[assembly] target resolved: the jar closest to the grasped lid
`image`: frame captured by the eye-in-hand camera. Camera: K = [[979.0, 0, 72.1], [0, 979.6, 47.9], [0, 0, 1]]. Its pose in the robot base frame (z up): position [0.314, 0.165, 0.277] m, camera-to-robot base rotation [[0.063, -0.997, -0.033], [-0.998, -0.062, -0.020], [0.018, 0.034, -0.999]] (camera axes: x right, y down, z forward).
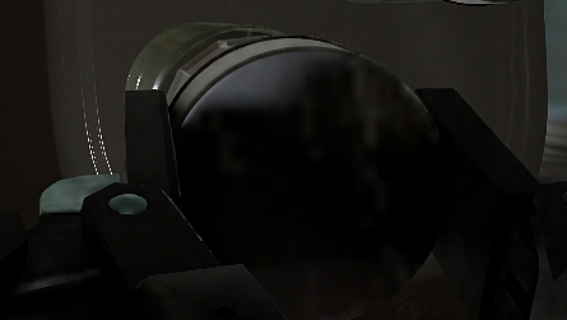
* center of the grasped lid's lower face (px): (287, 168)
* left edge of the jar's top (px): (163, 133)
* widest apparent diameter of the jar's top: 192 px
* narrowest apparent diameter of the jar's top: 188 px
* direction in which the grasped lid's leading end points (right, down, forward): [0.03, -0.10, 0.99]
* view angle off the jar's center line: 14°
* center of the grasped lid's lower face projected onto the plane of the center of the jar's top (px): (252, 145)
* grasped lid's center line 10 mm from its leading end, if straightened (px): (302, 179)
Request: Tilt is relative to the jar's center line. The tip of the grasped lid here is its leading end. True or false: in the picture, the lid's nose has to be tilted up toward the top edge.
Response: False
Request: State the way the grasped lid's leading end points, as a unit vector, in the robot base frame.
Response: [0.07, -0.04, -1.00]
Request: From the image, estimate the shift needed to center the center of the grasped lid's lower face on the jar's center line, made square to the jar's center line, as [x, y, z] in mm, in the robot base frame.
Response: [2.5, -1.5, 0.0]
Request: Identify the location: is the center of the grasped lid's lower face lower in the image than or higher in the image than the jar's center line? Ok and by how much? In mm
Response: lower, 2 mm
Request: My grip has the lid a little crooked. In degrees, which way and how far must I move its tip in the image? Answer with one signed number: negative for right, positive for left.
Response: 3°
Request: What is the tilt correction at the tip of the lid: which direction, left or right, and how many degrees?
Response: Left, 3°
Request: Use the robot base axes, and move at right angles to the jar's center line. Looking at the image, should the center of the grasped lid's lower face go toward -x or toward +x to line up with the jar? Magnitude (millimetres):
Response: +x, 3 mm
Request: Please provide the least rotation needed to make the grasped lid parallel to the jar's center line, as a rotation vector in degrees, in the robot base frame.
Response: [3, 4, 0]
